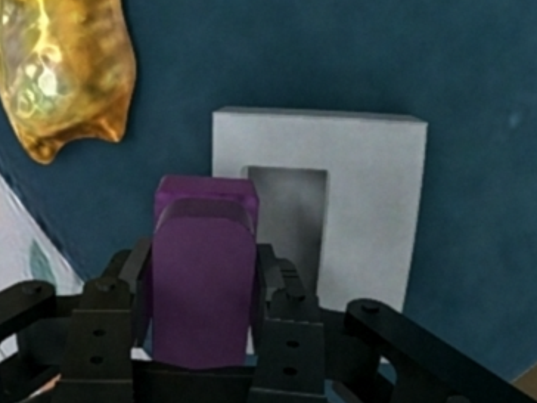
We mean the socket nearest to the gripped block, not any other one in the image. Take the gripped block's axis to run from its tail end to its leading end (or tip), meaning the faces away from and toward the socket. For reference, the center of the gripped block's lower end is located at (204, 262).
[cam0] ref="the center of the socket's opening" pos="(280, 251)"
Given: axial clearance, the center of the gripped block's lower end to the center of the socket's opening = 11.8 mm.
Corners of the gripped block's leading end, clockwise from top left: (162, 174), (254, 179), (241, 337), (159, 332)
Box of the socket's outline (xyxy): [235, 165, 330, 328]
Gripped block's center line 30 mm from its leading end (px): (201, 303)
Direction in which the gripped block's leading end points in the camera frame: [0.02, -0.23, 0.97]
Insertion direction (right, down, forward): [0.21, -0.21, 0.96]
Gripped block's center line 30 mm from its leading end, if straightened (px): (182, 301)
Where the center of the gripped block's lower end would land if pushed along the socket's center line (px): (210, 249)

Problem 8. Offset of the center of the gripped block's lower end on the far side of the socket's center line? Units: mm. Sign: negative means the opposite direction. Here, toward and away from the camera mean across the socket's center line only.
8.7

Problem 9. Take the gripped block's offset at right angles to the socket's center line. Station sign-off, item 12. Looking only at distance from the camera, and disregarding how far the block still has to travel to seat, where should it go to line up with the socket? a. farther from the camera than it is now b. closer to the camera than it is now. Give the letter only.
b

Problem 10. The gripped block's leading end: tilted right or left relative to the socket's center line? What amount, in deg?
Left, 11°

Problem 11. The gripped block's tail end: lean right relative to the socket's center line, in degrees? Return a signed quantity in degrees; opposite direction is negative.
11

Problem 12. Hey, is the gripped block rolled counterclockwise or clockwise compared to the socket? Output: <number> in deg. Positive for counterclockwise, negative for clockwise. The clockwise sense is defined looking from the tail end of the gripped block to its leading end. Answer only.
-2
